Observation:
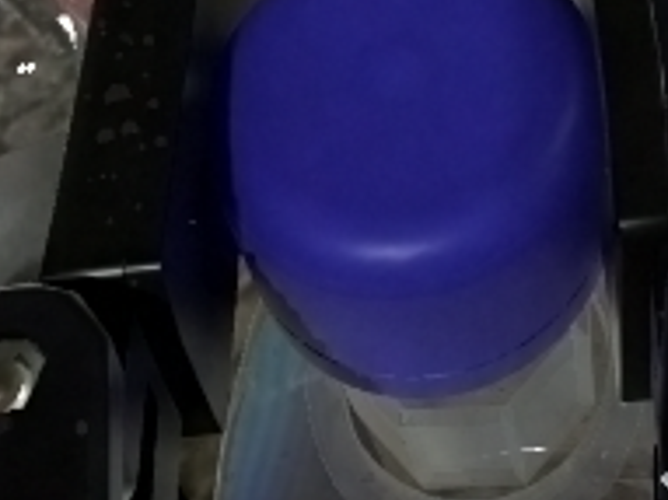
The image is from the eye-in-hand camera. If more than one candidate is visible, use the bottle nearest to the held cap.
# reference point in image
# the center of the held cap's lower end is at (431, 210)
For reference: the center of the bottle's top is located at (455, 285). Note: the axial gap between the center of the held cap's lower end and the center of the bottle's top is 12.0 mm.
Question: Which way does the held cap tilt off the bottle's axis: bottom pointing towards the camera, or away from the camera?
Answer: towards
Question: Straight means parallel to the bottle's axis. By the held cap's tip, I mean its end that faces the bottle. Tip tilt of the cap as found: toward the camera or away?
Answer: As found, the tip is tilted 3° toward the camera.
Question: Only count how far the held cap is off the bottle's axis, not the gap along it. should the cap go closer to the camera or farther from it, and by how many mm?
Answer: closer to the camera, 1.5 mm
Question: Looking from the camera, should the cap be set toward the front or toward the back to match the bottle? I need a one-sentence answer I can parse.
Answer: It should be set toward the front.
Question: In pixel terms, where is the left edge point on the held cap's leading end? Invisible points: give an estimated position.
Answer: (252, 263)
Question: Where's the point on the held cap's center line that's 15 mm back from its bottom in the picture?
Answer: (408, 113)
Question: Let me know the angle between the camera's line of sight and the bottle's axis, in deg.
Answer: 22
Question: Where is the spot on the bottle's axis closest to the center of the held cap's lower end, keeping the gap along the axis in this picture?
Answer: (441, 227)
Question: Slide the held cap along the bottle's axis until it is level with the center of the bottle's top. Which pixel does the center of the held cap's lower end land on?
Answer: (446, 269)
